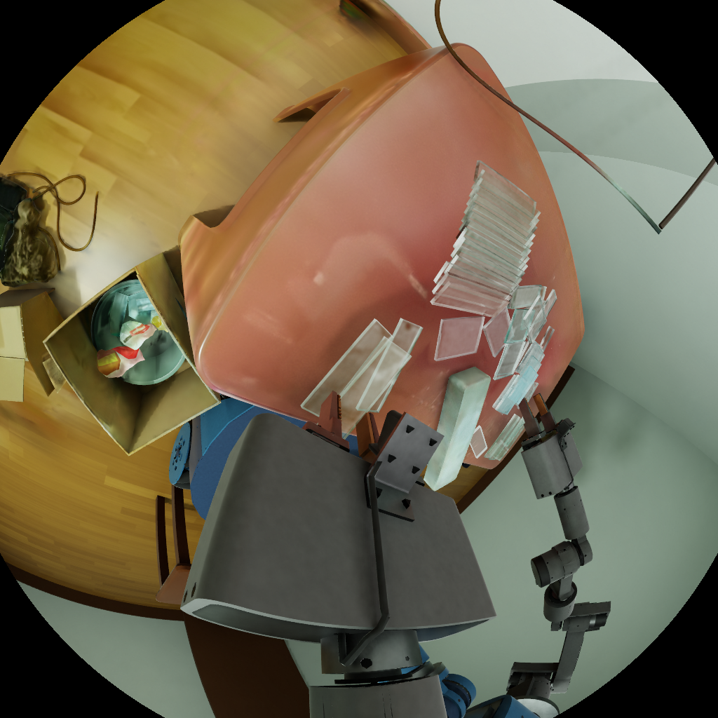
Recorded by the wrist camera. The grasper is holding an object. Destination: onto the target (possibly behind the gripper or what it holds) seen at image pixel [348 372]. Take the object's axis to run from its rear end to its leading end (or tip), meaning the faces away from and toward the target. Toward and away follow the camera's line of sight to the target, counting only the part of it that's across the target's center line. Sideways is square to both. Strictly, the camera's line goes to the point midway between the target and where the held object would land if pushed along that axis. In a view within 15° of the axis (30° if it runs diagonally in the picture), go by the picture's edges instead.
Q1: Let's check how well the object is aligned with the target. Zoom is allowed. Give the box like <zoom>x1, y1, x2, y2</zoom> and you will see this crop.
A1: <zoom>250, 300, 430, 480</zoom>
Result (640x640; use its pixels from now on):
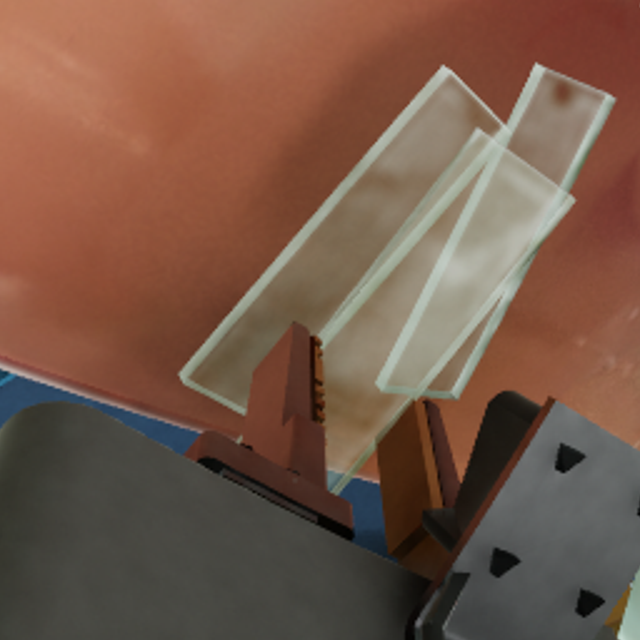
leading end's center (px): (391, 332)
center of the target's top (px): (349, 256)
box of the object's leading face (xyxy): [222, 126, 570, 508]
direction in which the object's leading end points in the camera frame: [-0.16, -0.33, 0.93]
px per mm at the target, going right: 4.4
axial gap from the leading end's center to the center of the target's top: 20.2 mm
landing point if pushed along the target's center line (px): (351, 285)
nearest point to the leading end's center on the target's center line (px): (390, 302)
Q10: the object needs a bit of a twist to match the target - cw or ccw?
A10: cw
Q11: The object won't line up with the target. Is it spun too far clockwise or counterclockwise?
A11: It's spun 6.8° too far counterclockwise.
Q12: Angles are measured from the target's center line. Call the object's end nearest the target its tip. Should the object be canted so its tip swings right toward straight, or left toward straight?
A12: Left
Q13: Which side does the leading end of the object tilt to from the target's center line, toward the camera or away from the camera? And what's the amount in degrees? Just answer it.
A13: away, 18.4 degrees
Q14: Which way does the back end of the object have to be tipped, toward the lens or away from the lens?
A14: Away from the lens
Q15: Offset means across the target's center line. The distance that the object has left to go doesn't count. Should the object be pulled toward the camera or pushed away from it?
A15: pulled
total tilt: 20.3 degrees
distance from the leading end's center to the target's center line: 8.0 mm
